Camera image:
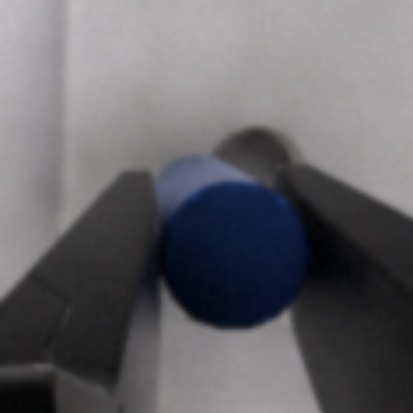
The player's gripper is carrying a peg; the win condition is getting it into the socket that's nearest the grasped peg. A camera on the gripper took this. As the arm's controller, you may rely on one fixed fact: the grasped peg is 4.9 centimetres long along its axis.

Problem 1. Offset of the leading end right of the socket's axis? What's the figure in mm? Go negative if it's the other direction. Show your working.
Leading end at x=197, y=203, socket at x=257, y=179
Gap along the axis ≈ 0.7 mm
Pushed straight in, it lands at x=197, y=203
Its miss has a component of 59.8 px left
Scale that way ≈ 6.17 px/mm
Offset = 59.8 / 6.17 = 9.7 mm
So: -9.7
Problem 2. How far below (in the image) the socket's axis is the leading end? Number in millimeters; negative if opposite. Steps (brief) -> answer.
Leading end at x=197, y=203, socket at x=257, y=179
Gap along the axis ≈ 0.7 mm
Pushed straight in, it lands at x=197, y=203
Its miss has a component of 24.1 px down in the image
Scale that way ≈ 6.15 px/mm
Offset = 24.1 / 6.15 = 3.9 mm
So: 3.9
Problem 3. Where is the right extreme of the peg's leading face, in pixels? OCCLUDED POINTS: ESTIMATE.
x=247, y=203
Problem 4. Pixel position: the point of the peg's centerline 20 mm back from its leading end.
x=209, y=220
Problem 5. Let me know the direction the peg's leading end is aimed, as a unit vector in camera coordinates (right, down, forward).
[0.00, -0.05, 1.00]
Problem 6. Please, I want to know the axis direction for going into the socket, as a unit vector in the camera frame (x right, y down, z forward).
[0.00, -0.03, 1.00]
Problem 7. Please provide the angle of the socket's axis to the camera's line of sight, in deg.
9
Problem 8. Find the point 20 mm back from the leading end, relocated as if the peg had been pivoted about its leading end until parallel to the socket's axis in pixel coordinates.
x=209, y=217
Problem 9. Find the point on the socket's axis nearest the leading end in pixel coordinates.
x=257, y=179
